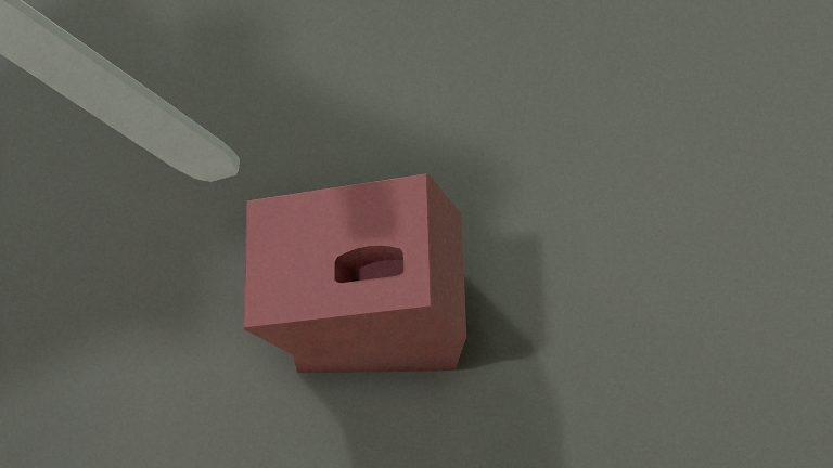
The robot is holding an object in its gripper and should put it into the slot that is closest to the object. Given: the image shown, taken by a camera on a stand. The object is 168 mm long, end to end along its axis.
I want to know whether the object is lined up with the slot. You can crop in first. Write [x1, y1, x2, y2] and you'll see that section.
[40, 0, 490, 450]
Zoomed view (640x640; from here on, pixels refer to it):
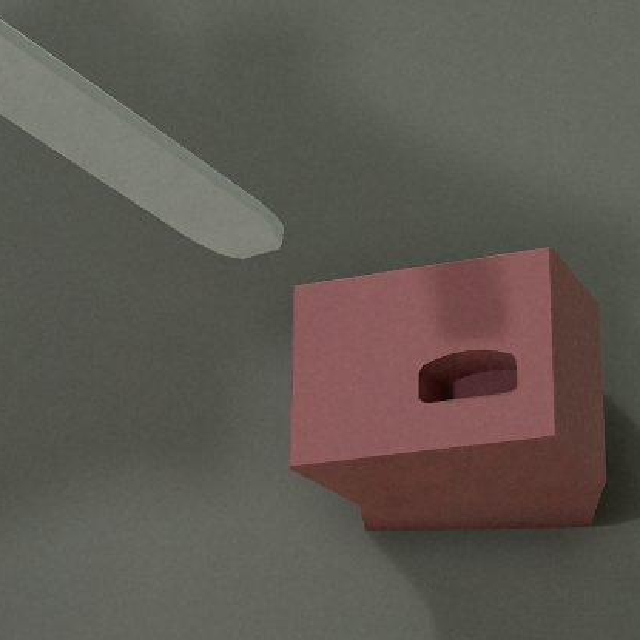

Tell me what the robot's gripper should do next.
Tilt the object's back end 11° right and 6° down in the image, pivoting on its leading end. Move the object 7 mm right. Then guide it straight in.

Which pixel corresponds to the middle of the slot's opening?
(467, 374)

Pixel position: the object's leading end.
(261, 245)

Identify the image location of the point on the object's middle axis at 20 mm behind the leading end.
(152, 172)

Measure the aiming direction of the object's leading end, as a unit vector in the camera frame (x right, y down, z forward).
[0.49, 0.38, 0.78]

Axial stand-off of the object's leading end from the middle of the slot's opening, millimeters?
55 mm

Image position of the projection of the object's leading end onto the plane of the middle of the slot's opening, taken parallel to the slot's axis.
(425, 373)
